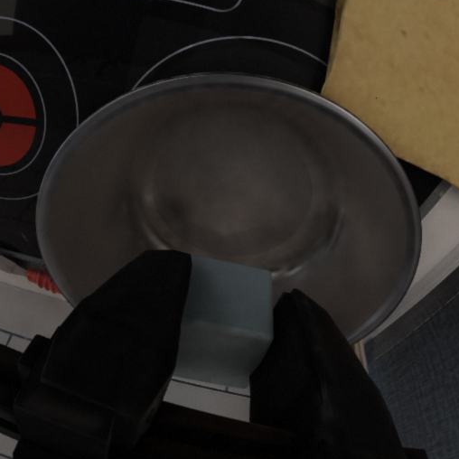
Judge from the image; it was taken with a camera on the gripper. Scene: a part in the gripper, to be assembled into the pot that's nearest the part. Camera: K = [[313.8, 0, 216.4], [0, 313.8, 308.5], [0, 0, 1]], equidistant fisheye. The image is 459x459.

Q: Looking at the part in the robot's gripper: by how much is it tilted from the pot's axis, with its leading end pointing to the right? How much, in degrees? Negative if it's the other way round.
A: +1
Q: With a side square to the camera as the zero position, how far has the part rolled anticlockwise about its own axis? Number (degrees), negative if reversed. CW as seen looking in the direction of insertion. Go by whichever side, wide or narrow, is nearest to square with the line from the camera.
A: -5
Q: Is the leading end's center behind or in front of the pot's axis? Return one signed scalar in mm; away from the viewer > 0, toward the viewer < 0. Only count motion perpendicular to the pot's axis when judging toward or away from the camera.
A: +0.2
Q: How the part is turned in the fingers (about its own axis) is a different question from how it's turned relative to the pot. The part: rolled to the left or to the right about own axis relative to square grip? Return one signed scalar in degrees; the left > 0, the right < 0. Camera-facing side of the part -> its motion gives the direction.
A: +10
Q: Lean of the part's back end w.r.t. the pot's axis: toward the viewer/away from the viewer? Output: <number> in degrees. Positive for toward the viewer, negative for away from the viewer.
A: +6
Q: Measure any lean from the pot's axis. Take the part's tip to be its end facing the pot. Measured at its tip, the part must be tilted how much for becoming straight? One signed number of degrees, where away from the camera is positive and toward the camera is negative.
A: -6°
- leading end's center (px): (221,291)
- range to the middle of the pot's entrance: 9.4 cm
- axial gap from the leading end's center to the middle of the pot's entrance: 2.7 mm
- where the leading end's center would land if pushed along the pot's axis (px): (222,284)
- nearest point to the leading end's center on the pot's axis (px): (222,291)
